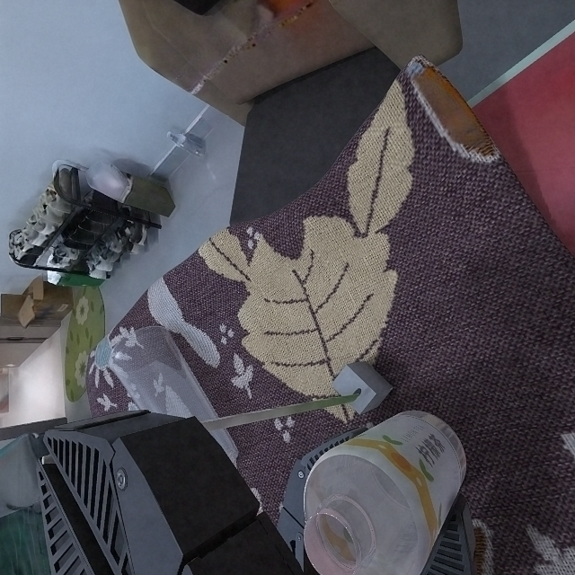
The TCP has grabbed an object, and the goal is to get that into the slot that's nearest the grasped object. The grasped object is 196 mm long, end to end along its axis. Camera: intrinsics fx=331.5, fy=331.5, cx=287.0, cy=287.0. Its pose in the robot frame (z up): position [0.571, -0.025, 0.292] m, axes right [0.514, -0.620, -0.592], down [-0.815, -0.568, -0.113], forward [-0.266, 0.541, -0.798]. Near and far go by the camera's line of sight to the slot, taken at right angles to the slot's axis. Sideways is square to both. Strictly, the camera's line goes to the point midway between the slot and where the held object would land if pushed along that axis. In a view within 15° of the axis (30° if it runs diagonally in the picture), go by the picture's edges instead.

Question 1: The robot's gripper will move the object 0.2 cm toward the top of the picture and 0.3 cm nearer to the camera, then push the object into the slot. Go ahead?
Not yet. That move goes the wrong way. Swing the object's tail end 4° toward the bottom of the picture and 6° nearer to the camera, pivoting on its leading end. Shift the object 0.2 cm toward the top of the picture and 0.3 cm further from the camera. Then slide it straight in.

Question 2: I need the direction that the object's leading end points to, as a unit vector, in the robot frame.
[0.05, -0.11, -0.99]

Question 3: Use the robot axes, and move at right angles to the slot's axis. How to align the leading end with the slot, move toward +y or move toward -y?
+y

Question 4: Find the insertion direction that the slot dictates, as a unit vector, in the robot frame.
[0.00, 0.00, -1.00]

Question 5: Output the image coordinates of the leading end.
(355, 397)

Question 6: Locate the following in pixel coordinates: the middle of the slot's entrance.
(356, 393)

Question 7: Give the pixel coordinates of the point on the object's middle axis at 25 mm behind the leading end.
(336, 401)

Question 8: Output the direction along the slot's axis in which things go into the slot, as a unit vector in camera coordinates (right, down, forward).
[0.59, 0.11, 0.80]

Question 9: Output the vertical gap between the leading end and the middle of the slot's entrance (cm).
0.9

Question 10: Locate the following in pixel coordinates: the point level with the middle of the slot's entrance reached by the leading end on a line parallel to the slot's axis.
(360, 396)

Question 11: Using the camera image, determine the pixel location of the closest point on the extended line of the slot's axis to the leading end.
(351, 395)
